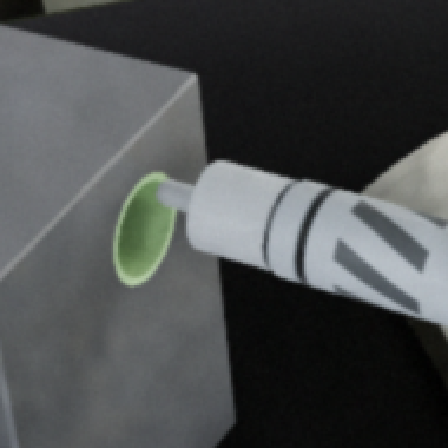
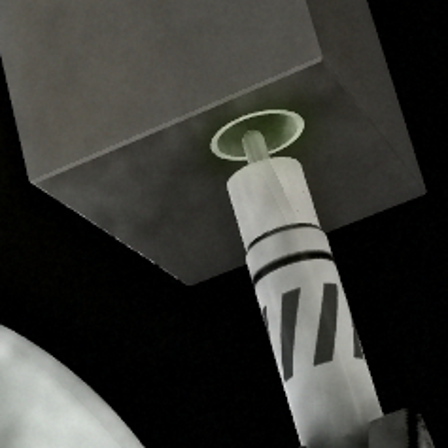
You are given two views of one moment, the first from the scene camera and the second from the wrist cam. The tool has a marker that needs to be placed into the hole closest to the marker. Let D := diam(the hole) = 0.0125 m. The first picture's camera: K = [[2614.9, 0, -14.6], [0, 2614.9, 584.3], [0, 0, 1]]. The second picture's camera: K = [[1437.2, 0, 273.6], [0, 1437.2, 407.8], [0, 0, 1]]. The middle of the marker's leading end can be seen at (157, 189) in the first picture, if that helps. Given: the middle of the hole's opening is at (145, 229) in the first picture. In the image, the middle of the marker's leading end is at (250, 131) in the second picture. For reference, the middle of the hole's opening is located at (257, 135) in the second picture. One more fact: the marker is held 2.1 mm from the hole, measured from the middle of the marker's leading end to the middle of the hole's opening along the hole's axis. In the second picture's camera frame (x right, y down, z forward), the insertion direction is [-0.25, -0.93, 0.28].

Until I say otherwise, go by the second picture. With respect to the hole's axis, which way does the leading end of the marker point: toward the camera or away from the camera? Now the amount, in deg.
1° toward

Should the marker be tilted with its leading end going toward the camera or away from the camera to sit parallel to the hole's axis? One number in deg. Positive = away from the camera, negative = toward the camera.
+1

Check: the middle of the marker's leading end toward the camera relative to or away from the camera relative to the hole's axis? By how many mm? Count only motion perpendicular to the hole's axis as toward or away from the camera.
6.1 mm toward

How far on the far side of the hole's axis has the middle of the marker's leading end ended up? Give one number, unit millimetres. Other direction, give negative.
-6.1

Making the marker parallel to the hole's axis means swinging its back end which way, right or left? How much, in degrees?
1° left

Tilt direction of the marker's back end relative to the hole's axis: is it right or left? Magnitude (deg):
1° right
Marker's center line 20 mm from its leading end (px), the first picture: (302, 231)
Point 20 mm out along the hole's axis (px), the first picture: (285, 269)
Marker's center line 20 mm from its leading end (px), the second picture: (288, 255)
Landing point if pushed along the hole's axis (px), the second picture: (246, 118)
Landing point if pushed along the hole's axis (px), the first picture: (143, 185)
